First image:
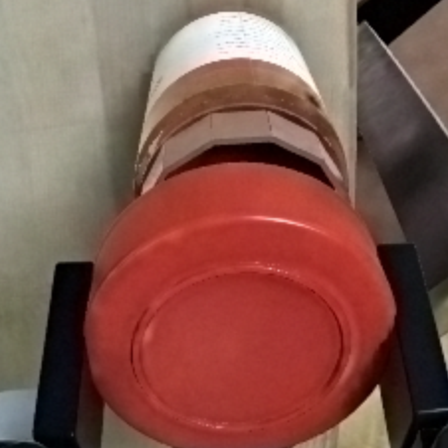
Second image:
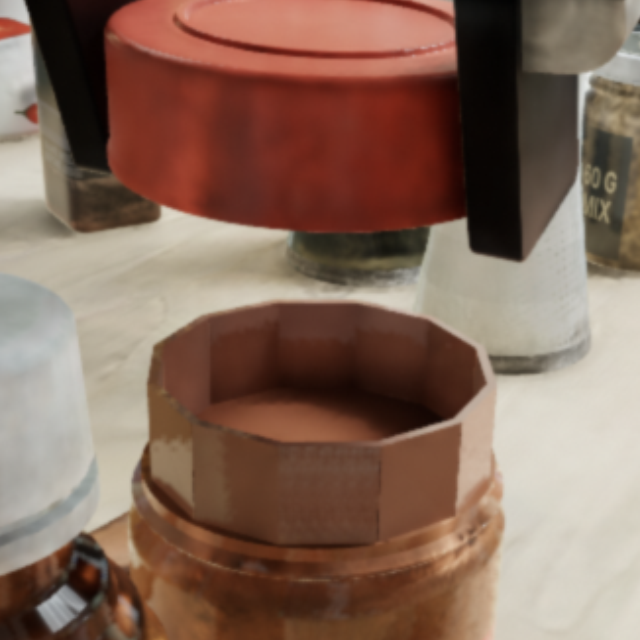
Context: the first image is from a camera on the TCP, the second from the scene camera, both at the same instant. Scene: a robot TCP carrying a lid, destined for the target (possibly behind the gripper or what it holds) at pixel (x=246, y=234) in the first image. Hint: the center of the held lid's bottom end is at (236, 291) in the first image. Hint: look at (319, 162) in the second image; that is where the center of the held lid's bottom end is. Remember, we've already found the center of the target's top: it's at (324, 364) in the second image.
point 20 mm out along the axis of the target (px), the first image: (252, 284)
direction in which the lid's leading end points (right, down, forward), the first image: [0.02, -0.45, 0.89]
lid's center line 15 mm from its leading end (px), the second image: (321, 52)
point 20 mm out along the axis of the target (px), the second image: (326, 231)
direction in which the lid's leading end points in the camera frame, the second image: [-0.07, 0.88, 0.46]
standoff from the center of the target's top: 28 mm
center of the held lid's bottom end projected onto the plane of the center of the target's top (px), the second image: (317, 348)
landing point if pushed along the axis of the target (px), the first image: (231, 218)
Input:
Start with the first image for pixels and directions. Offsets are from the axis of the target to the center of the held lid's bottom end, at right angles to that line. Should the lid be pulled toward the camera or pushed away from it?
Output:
pushed
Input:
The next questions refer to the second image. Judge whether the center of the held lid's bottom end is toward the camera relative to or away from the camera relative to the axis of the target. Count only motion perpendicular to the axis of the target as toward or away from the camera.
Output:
away
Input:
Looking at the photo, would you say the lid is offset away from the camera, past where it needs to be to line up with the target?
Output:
Yes
